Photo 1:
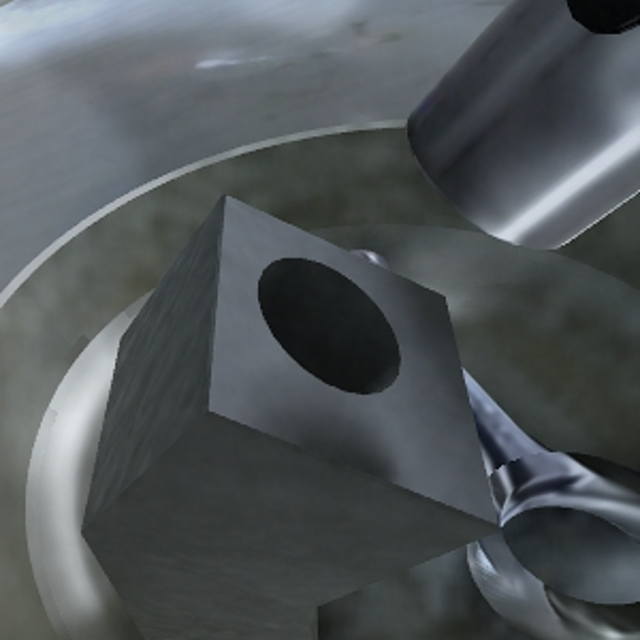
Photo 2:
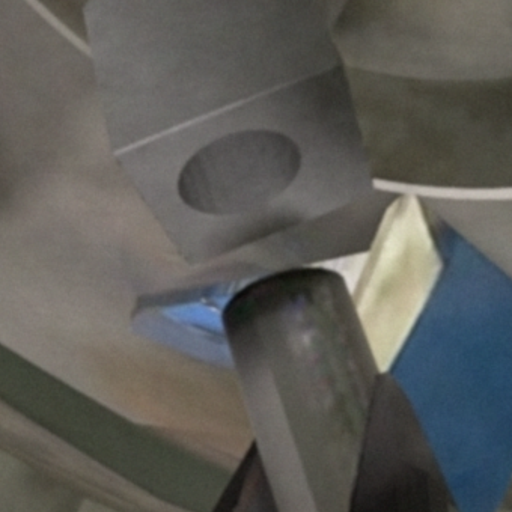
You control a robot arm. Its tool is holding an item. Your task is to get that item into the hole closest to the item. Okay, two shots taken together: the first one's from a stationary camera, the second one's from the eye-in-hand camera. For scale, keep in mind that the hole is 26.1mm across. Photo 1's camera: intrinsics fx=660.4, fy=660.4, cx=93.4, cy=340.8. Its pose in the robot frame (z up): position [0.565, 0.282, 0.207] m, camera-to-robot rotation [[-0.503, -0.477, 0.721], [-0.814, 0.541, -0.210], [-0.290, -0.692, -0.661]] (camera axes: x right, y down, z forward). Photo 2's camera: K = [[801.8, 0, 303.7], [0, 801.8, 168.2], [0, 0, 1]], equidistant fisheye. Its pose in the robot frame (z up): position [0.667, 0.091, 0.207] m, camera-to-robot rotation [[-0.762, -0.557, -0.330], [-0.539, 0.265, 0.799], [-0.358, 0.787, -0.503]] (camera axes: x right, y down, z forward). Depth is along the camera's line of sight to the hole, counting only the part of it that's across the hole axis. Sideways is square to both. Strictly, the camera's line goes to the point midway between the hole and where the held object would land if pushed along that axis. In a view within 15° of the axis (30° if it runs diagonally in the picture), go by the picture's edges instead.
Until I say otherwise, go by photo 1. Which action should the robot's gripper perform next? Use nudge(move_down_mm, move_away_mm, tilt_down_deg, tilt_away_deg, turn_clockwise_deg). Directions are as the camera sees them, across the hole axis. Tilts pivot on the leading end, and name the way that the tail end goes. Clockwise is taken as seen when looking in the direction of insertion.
nudge(0.4, -0.1, -1, 4, 0)
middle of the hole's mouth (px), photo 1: [330, 321]
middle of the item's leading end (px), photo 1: [483, 177]
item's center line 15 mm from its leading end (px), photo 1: [597, 75]
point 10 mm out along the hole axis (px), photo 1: [373, 281]
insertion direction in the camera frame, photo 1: [-0.37, 0.56, 0.75]
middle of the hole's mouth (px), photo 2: [240, 174]
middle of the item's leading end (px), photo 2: [282, 297]
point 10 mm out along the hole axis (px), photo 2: [253, 212]
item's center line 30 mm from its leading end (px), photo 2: [333, 449]
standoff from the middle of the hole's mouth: 30 mm
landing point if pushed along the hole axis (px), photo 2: [238, 174]
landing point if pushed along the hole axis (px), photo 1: [328, 319]
